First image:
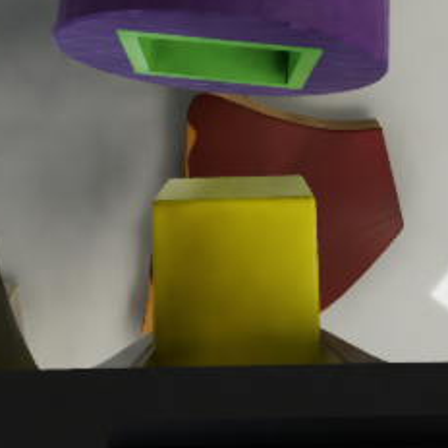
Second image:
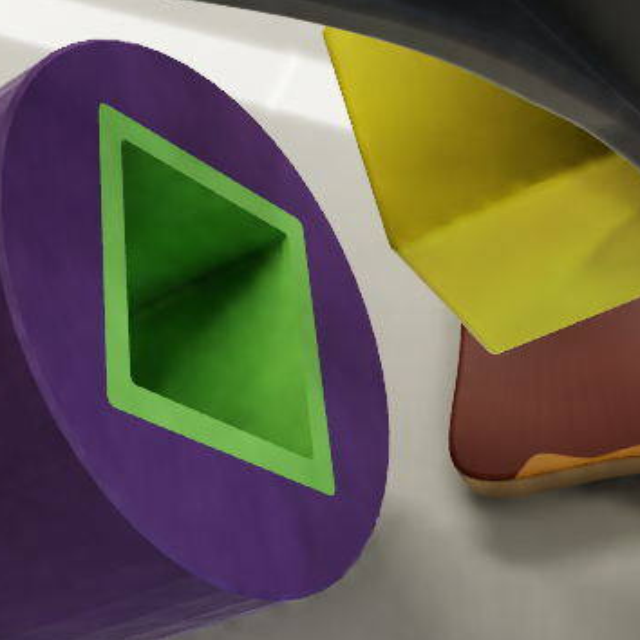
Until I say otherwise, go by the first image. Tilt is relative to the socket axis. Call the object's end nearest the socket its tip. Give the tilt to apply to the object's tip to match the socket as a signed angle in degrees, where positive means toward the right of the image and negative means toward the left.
+7°
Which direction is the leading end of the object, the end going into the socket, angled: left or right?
left
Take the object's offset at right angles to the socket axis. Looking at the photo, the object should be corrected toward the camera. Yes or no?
Yes
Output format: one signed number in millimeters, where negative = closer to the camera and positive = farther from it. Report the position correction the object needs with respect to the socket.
-5.0
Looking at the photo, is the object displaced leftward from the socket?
No
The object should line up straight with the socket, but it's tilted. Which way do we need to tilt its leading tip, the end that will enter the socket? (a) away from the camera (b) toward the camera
a
